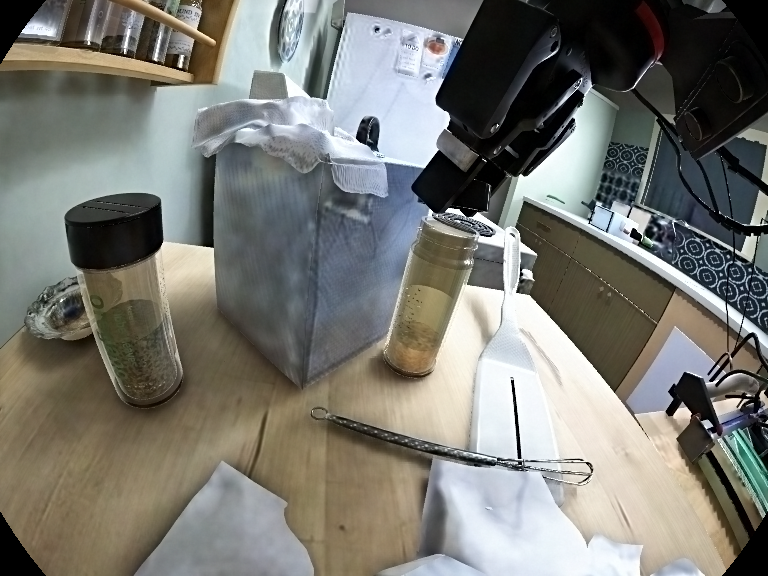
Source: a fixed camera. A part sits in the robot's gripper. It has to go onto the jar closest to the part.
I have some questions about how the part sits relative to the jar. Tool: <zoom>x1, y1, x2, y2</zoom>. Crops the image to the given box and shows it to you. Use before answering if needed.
<zoom>400, 150, 530, 280</zoom>
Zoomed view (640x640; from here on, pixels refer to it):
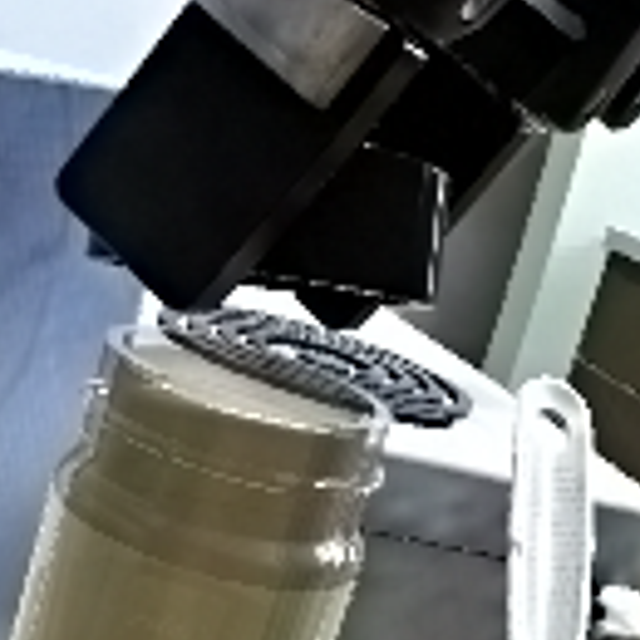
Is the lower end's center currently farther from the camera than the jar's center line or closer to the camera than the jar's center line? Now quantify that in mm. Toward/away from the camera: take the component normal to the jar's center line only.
Unclear from this view: somewhere between 11.0 mm closer and 2.0 mm farther. A closer look or another angle would help.
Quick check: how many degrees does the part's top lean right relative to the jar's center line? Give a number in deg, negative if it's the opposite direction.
-8.0
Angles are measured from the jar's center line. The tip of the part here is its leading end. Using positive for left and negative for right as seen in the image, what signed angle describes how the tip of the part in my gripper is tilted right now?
-8.0°
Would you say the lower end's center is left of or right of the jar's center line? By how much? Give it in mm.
1.6 mm left
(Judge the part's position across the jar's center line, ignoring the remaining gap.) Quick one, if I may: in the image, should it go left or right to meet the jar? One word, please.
right
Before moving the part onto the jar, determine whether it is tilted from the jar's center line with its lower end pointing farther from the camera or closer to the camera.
closer
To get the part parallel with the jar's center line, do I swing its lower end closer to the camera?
no
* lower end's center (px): x=260, y=283
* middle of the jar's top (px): x=250, y=372
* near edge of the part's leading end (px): x=257, y=274
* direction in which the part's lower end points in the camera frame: [-0.11, 0.96, 0.25]
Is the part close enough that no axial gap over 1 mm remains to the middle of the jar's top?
no
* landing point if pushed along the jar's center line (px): x=235, y=375
